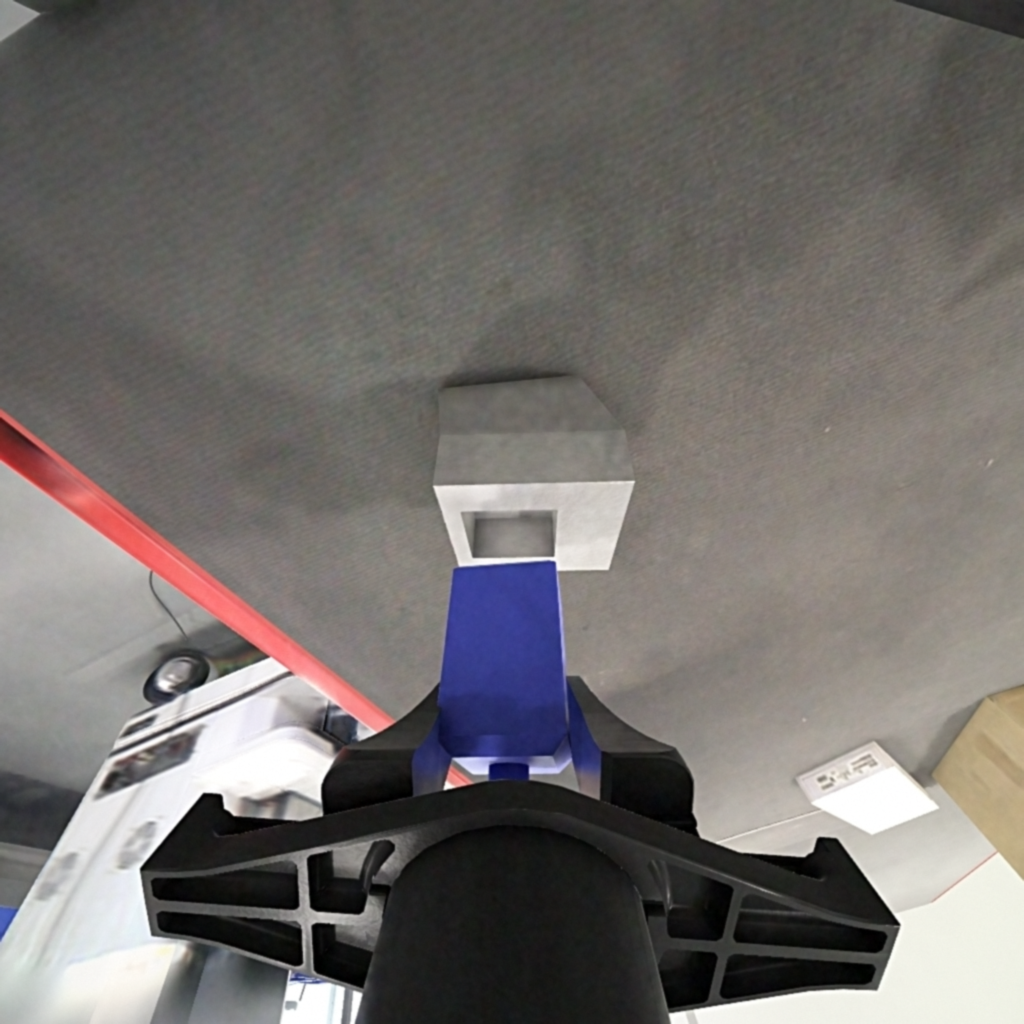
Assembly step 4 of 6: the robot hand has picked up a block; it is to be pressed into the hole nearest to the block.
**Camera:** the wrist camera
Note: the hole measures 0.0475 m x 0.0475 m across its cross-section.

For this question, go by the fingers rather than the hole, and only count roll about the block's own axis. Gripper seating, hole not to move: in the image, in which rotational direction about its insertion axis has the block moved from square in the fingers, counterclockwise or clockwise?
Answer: Counterclockwise
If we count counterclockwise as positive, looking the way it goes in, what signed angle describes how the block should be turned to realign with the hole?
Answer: -6°
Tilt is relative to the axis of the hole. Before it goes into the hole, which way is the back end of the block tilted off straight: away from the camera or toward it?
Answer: The back end is tilted 5° toward the camera.
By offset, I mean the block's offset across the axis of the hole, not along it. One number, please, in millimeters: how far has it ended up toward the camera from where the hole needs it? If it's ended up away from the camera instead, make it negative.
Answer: +5 mm
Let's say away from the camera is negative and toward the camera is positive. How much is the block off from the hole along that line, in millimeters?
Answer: +5 mm
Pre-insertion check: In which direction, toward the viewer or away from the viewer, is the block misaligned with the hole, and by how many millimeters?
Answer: Toward the viewer, 5 mm
